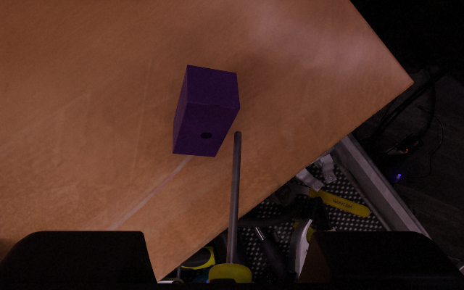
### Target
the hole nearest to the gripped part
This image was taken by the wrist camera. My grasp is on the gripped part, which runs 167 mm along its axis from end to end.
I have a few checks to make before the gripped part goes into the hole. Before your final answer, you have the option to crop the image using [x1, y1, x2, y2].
[170, 80, 300, 210]
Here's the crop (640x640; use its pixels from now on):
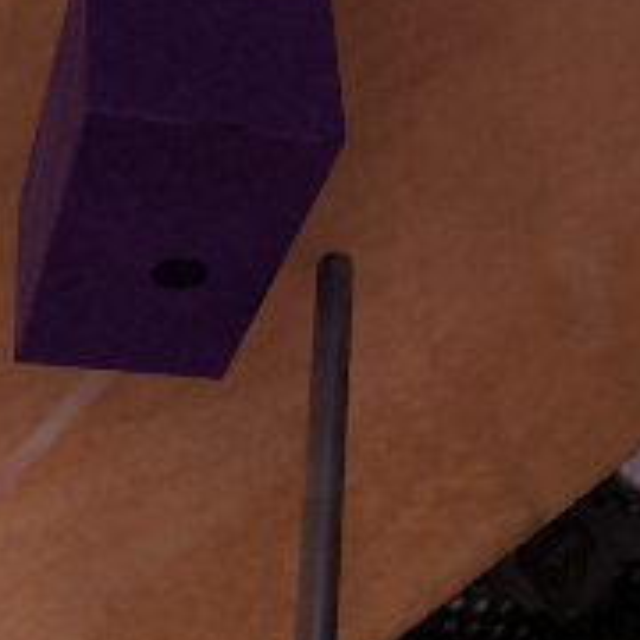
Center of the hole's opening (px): x=180, y=273
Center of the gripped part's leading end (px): x=336, y=259
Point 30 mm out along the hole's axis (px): x=188, y=486
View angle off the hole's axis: 57°
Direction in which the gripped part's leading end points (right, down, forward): [0.05, -0.85, 0.53]
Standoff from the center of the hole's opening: 1.6 mm
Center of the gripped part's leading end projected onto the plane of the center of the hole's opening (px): x=335, y=248
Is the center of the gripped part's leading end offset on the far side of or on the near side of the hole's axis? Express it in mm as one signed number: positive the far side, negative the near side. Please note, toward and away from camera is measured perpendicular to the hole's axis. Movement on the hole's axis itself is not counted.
-3.4
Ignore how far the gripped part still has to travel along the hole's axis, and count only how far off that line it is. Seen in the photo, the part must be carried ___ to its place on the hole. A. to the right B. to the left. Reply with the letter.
B
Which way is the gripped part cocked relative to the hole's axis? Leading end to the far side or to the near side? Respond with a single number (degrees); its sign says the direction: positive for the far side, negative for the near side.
1
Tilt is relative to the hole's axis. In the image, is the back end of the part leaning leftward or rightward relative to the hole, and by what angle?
Leftward, 7°
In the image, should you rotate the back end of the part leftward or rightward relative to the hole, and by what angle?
Rightward, 7°
